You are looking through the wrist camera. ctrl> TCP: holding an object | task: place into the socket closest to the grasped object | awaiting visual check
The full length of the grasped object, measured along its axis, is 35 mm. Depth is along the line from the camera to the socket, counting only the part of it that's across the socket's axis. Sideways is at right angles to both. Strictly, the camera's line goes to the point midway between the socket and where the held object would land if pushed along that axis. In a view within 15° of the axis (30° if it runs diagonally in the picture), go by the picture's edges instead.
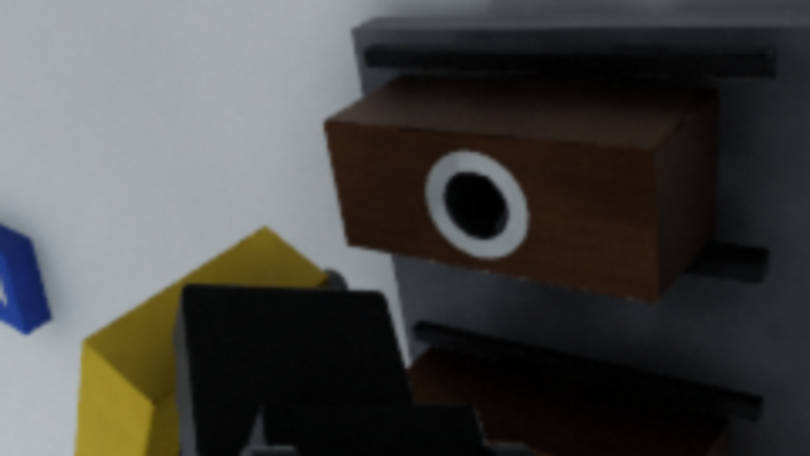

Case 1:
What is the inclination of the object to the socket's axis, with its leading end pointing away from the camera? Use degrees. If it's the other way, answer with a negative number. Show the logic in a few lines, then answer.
If it were straight, the object would be seen about 50° from end-on
It's seen about 50° from end-on
Its tail end leans 50 - 50 = 0°
=> 0
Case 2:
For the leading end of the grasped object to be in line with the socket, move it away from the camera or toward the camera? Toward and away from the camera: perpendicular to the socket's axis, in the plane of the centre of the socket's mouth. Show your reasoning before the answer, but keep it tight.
Leading end at (335, 284), socket at (475, 205)
Gap along the axis ≈ 16.5 mm
Pushed straight in, it lands at (414, 223)
Its miss has a component of 59.1 px away from the camera
Scale that way ≈ 6.01 px/mm
Offset = 59.1 / 6.01 = 9.8 mm
=> Toward
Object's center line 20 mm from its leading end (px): (216, 372)
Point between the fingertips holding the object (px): (246, 408)
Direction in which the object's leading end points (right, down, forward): [0.63, -0.47, 0.62]
